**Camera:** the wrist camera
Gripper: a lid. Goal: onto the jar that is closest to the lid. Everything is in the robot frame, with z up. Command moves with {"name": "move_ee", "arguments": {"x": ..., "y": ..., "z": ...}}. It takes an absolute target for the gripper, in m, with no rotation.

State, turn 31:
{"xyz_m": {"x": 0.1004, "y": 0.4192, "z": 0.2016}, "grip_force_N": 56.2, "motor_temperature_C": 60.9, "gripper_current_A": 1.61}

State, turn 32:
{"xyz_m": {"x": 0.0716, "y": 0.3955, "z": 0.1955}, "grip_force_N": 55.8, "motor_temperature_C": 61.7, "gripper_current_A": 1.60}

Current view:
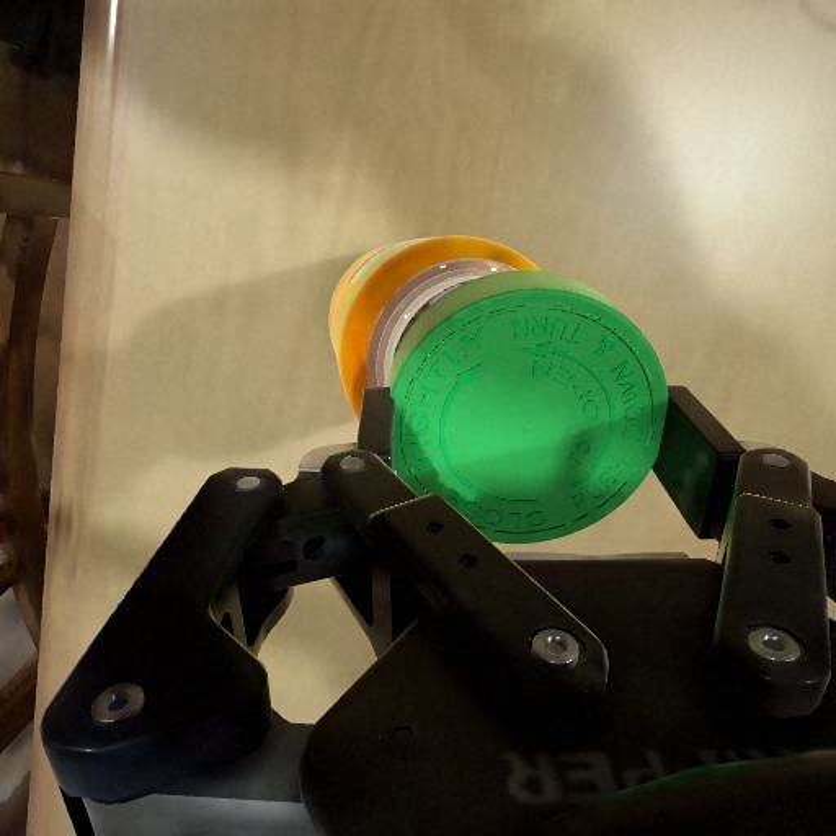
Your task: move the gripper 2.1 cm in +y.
{"name": "move_ee", "arguments": {"x": 0.0716, "y": 0.4165, "z": 0.1955}}
